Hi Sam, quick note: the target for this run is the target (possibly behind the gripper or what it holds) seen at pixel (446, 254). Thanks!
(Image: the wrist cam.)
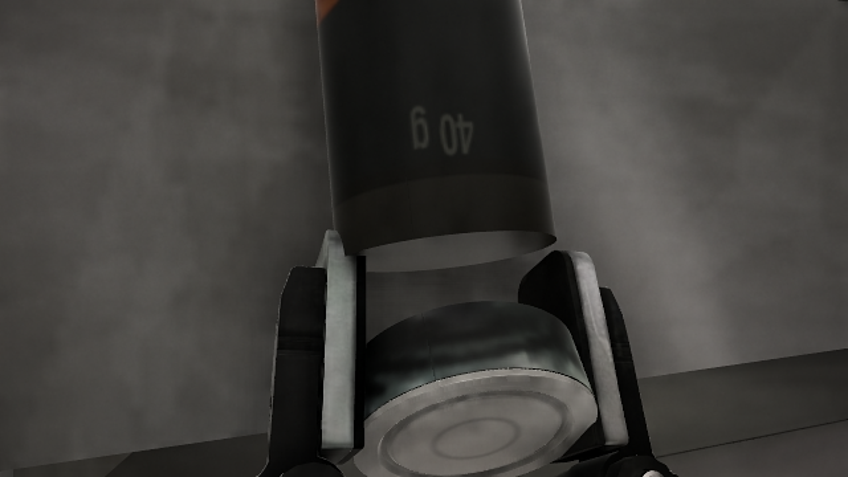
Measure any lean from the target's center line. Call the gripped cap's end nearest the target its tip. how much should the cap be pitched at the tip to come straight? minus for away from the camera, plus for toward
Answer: +33°

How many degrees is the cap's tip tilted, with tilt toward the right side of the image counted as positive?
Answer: -5°
